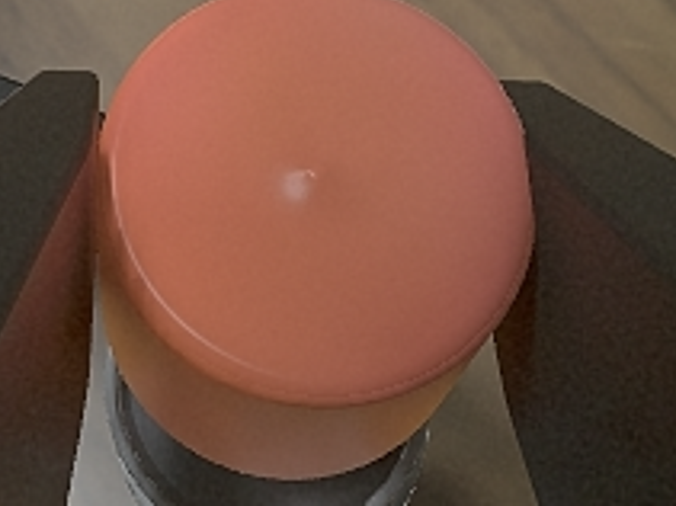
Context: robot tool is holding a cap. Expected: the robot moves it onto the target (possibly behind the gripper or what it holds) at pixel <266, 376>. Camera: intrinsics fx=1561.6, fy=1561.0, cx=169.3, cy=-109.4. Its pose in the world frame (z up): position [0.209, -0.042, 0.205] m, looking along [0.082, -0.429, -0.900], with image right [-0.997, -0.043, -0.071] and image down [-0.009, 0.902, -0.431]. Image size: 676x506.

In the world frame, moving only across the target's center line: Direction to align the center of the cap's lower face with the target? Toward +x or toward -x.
+x
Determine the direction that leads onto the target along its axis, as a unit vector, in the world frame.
[0.00, 0.00, -1.00]
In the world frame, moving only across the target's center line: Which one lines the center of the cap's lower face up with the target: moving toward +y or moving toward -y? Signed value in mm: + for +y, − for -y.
+6
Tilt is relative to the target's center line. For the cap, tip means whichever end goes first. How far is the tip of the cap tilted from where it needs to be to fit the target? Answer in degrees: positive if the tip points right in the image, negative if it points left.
-4.8°
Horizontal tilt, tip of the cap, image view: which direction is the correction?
Right
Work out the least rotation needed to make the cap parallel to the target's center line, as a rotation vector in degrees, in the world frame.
[-4, 5, 0]
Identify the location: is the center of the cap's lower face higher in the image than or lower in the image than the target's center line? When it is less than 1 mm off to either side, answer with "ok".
higher
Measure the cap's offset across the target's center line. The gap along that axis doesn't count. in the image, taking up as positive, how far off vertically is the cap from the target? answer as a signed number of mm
+6 mm
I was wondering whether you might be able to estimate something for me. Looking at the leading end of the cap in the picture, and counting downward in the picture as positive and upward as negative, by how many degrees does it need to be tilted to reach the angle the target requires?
-3.8°
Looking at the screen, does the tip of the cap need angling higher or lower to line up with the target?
Higher
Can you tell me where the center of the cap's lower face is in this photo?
(285, 284)
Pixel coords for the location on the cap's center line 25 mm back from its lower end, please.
(317, 171)
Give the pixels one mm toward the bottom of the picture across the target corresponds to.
13.8
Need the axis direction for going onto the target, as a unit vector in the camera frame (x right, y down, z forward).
[0.07, 0.43, 0.90]
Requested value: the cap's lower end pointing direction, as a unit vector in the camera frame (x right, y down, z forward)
[-0.01, 0.49, 0.87]
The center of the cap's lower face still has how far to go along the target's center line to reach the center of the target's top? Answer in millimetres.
Unclear when looking along the axis: probably 3 to 16 mm. A look from the side would help.
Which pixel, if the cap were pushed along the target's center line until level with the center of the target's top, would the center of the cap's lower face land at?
(285, 296)
